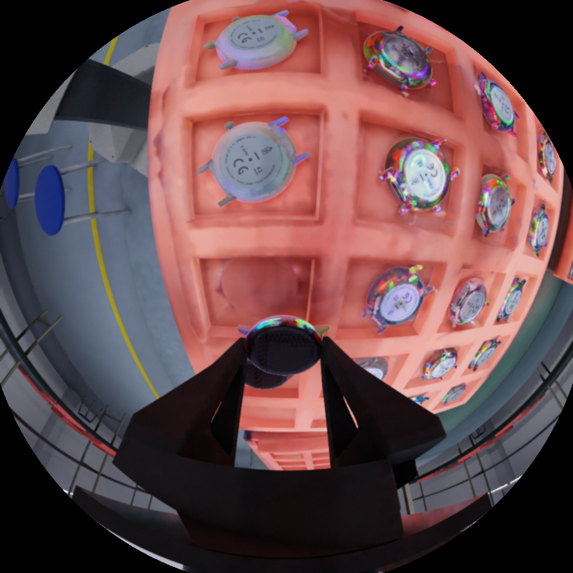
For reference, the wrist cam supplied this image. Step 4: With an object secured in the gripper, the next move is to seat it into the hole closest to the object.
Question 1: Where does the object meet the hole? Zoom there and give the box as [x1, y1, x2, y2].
[130, 190, 420, 480]
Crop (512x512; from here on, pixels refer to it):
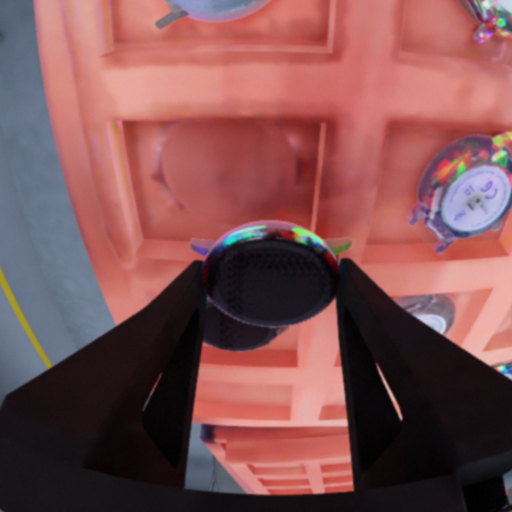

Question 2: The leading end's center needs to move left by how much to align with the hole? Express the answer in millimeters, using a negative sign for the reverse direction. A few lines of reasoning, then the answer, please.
Leading end at [271, 264], hole at [214, 200]
Gap along the axis ≈ 10.9 mm
Pushed straight in, it lands at [272, 242]
Its miss has a component of 63.8 px right
Scale that way ≈ 2.96 px/mm
Offset = 63.8 / 2.96 = 21.6 mm
So: 21.6

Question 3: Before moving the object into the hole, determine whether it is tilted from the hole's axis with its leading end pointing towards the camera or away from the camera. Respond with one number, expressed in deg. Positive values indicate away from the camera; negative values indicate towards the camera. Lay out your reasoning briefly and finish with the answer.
If it were straight, the object would be seen about 43° from end-on
It's seen about 42° from end-on
Its tail end leans 43 - 42 = 1° towards the camera, so its leading end points away from the camera
So: 1

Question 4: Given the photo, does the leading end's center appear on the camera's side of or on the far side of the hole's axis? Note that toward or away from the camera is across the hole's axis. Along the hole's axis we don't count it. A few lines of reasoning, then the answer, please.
Leading end at [271, 264], hole at [214, 200]
Gap along the axis ≈ 10.9 mm
Pushed straight in, it lands at [272, 242]
Its miss has a component of 33.4 px away from the camera
Scale that way ≈ 2.36 px/mm
Offset = 33.4 / 2.36 = 14.2 mm
So: far side

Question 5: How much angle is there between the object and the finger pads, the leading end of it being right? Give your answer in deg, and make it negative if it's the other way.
1
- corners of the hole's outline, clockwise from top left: [104, 119], [326, 122], [312, 266], [134, 256]
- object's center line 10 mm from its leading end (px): [270, 285]
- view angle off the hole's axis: 35°
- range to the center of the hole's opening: 12.1 cm
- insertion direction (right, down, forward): [0.02, -0.48, 0.88]
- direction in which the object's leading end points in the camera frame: [0.02, -0.46, 0.89]
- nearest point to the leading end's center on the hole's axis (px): [208, 219]
